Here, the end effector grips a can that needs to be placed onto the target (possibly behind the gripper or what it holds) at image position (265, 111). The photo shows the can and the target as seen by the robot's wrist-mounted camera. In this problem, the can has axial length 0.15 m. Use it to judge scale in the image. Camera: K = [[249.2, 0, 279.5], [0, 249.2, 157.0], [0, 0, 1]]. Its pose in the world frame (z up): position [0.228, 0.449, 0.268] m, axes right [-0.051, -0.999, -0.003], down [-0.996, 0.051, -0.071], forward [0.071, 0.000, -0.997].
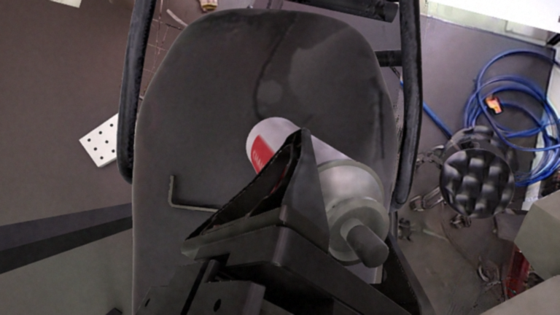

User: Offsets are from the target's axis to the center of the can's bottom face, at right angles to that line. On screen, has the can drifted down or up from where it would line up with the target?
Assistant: Down
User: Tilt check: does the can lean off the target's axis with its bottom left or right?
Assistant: left
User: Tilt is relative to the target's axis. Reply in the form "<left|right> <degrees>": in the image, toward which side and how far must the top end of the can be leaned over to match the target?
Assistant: left 16
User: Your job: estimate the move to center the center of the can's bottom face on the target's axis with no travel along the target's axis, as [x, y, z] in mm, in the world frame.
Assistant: [36.2, 7.2, 0.0]
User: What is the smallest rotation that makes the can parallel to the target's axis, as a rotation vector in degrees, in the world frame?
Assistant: [-15, 23, 0]
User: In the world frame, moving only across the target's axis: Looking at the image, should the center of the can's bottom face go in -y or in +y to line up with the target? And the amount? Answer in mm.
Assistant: +y, 7.2 mm
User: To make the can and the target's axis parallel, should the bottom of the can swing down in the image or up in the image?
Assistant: down
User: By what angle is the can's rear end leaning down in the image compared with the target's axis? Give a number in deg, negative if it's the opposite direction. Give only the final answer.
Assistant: +22
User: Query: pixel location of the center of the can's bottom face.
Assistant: [274, 145]
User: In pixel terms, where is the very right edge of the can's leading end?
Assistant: [301, 143]
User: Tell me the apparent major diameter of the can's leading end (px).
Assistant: 57 px
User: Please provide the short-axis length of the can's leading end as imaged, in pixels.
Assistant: 53 px
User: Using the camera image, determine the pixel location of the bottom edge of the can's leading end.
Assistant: [271, 171]
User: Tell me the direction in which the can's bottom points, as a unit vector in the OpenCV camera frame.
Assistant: [-0.27, -0.31, 0.91]
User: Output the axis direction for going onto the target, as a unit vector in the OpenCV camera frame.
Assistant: [0.00, 0.07, 1.00]
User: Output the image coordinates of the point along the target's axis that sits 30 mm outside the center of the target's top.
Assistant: [263, 103]
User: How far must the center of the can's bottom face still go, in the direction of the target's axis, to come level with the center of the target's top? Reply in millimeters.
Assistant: Unclear from nearly end-on: probably 13 to 39 mm. A look from the side would settle it.
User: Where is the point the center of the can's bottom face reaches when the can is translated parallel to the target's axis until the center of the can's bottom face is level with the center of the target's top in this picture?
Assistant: [274, 147]
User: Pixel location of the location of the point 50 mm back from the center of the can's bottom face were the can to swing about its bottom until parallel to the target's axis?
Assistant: [272, 136]
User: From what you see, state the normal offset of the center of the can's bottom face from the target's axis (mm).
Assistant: 36.9 mm
